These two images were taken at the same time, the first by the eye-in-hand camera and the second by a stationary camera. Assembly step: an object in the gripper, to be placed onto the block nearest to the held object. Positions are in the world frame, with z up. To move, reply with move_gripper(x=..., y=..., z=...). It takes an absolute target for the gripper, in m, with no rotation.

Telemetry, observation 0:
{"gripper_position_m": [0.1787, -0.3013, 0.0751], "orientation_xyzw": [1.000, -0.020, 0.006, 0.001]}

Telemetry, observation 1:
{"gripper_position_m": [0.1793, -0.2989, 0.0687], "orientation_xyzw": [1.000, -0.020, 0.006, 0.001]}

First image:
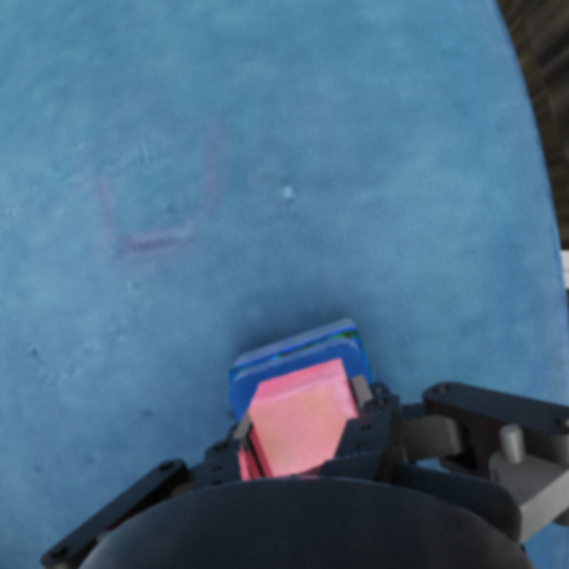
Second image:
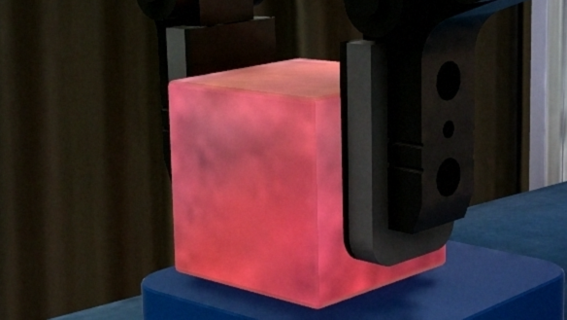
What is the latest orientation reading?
[1.000, -0.020, 0.006, 0.001]
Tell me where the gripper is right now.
[0.1793, -0.2989, 0.0687]
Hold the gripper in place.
move_gripper(x=0.1793, y=-0.2989, z=0.0687)
